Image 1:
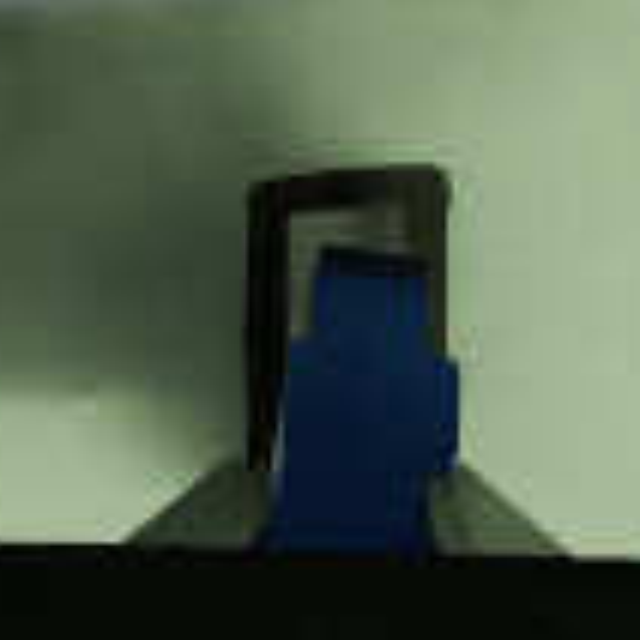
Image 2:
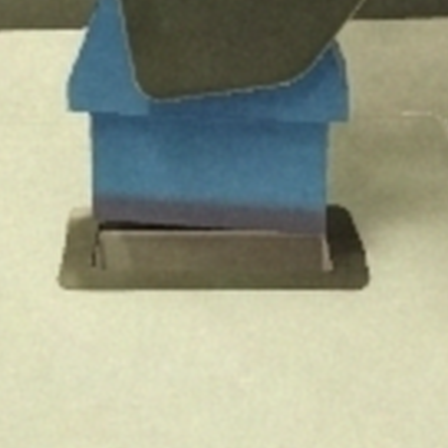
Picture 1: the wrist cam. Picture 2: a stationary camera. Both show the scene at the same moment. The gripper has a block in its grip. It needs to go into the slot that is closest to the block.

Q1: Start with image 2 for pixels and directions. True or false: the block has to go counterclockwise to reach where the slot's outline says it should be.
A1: True.
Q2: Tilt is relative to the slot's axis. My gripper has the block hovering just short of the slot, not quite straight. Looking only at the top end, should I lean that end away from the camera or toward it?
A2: Toward the camera.
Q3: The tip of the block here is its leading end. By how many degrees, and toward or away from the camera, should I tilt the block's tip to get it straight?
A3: 8.9 degrees, away from the camera.
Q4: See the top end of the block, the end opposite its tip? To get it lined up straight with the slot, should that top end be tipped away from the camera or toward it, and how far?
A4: Toward the camera, 8.9 degrees.
